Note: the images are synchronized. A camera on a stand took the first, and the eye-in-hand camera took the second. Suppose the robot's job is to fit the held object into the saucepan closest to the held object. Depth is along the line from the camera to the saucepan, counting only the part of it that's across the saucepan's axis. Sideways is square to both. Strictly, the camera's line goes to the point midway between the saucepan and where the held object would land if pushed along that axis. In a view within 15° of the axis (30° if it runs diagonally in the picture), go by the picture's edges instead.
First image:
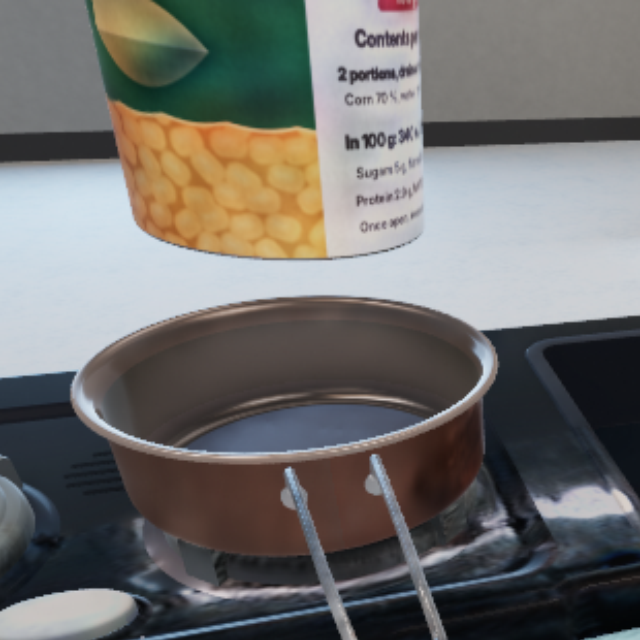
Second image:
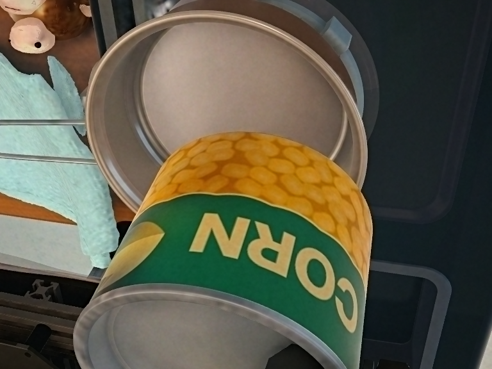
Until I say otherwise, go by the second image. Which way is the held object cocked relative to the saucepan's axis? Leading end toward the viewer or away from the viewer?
Toward
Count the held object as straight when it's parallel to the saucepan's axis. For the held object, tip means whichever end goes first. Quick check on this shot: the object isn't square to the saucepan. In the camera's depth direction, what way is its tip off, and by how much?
Toward the camera, 4°
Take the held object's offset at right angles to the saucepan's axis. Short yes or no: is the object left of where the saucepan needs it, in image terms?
No
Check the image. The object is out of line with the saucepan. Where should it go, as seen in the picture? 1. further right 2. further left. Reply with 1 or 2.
2
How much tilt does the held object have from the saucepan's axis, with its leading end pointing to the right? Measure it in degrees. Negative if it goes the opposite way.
-1
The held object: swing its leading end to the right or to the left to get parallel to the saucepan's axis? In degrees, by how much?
Right, 1°
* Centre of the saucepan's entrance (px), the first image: [298, 363]
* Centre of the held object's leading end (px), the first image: [286, 219]
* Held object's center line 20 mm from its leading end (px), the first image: [275, 127]
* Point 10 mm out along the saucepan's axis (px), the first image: [290, 323]
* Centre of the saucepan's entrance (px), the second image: [221, 152]
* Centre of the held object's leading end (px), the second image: [259, 220]
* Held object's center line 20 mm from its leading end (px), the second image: [244, 271]
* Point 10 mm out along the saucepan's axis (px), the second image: [213, 169]
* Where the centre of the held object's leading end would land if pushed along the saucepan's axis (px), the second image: [277, 167]
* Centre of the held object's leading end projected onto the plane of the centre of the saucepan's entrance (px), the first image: [308, 333]
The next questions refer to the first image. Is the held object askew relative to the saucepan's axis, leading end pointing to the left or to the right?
Left
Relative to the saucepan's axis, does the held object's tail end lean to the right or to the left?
Right
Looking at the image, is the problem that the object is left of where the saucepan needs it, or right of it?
It's right of it.
